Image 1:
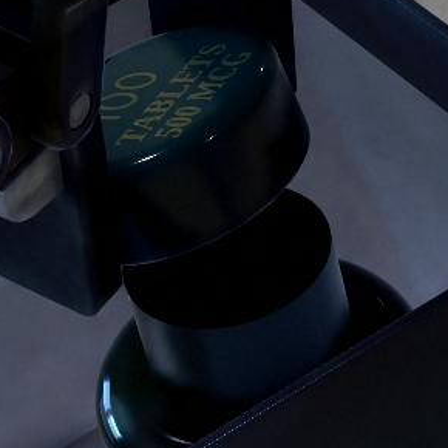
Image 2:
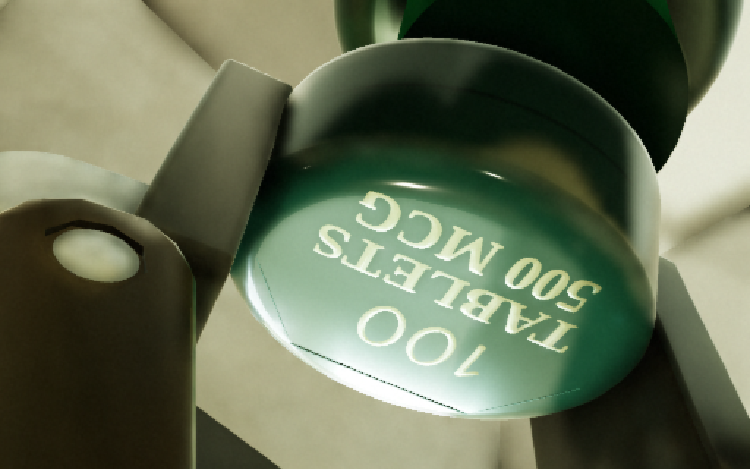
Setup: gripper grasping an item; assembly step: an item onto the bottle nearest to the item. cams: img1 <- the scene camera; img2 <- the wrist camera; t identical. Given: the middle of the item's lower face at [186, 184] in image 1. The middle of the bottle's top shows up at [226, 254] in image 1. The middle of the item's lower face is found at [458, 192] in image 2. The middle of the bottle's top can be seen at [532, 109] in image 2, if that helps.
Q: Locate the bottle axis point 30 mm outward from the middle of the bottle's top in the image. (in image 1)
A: [182, 94]
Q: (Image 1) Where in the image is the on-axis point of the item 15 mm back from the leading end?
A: [144, 100]
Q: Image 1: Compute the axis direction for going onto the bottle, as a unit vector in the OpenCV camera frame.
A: [0.21, 0.73, 0.65]
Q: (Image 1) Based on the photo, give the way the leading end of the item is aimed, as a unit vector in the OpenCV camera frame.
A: [0.39, 0.78, 0.48]
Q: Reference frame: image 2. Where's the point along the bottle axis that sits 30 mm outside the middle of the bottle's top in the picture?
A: [535, 303]
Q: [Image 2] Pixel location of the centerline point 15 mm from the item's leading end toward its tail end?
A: [425, 311]
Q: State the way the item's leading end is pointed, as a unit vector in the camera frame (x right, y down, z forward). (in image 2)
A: [0.25, -0.75, 0.61]
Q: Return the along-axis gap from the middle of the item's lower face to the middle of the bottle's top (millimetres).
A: 7.5 mm
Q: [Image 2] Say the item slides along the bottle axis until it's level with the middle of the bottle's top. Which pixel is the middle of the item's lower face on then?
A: [462, 153]
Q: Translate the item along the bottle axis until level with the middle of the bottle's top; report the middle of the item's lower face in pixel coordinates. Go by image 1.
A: [196, 222]
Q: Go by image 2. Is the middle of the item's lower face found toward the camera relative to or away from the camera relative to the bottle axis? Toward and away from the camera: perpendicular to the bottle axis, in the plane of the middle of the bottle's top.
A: Away
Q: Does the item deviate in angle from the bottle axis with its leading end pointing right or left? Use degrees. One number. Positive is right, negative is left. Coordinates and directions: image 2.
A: 7.7
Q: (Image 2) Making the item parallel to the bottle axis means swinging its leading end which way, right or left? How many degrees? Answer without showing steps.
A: Left, 7.7°
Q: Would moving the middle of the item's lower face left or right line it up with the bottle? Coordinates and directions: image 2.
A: Right
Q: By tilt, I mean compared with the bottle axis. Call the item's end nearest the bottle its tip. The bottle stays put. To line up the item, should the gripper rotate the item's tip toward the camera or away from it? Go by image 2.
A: Rotate the tip 12.7° away from the camera.
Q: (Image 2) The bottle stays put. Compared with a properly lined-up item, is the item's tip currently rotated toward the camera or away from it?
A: The tip is rotated 12.7° toward the camera.
